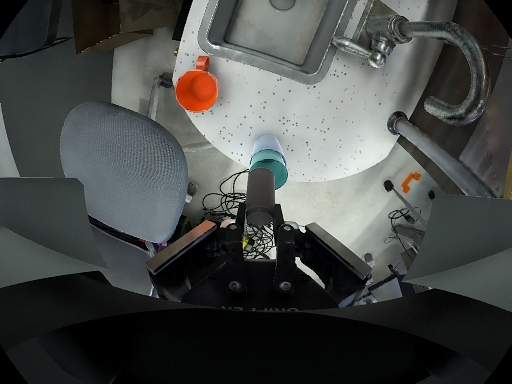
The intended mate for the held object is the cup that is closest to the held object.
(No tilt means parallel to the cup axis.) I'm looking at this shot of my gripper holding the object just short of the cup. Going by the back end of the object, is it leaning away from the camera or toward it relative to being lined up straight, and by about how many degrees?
Away from the camera, 13°
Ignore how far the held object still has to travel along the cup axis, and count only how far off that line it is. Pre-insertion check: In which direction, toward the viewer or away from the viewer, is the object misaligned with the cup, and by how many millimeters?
Toward the viewer, 19.6 mm
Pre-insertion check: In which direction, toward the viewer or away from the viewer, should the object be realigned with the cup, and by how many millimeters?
Away from the viewer, 19.6 mm
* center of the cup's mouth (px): (268, 176)
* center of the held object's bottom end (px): (261, 174)
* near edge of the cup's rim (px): (267, 159)
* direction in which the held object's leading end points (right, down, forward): [0.05, -0.78, 0.63]
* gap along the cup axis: 27.1 mm
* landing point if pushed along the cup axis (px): (261, 162)
